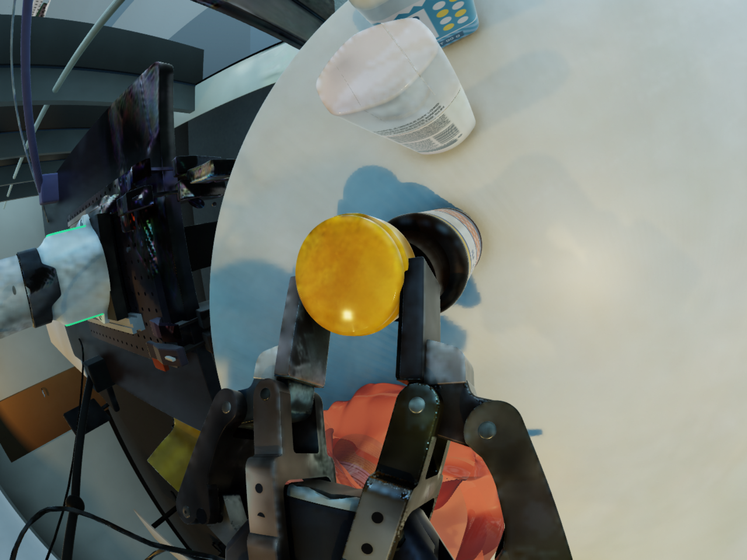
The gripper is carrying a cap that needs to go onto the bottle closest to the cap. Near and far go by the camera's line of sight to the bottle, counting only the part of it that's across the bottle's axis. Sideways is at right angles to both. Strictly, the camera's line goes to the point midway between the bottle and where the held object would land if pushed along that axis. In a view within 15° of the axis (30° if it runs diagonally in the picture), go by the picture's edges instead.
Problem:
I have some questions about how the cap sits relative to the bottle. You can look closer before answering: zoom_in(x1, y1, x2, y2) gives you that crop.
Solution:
zoom_in(270, 180, 490, 400)
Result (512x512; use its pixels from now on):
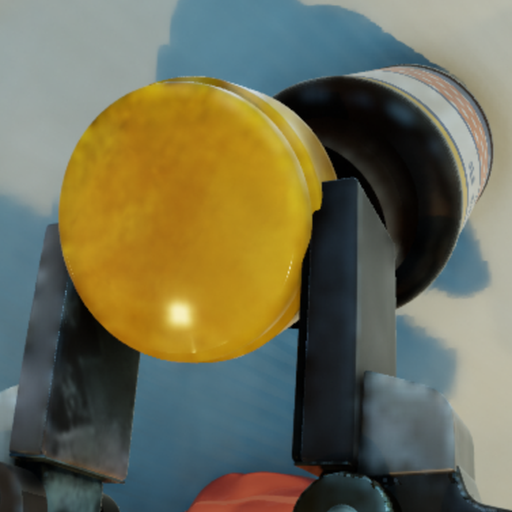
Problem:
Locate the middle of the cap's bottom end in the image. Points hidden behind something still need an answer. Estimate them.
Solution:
[217, 216]
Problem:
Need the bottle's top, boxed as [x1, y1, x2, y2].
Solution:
[200, 137, 388, 329]
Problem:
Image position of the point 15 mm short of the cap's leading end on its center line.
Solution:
[167, 224]
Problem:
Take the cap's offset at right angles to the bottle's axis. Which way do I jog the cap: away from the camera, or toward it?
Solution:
toward
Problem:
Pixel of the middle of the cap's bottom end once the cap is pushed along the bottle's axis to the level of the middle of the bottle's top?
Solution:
[238, 205]
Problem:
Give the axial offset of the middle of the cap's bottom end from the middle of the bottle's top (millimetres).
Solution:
8.2 mm
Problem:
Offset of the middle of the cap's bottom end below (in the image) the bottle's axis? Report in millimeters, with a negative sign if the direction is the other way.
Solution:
-8.5
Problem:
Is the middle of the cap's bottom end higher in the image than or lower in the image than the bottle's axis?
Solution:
higher
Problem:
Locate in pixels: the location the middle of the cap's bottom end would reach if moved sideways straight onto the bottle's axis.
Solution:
[272, 249]
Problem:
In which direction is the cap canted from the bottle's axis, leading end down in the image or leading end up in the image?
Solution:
down
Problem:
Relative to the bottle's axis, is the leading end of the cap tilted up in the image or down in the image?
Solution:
down
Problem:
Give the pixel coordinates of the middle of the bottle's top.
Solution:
[290, 236]
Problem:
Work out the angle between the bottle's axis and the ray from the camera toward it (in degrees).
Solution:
24 degrees
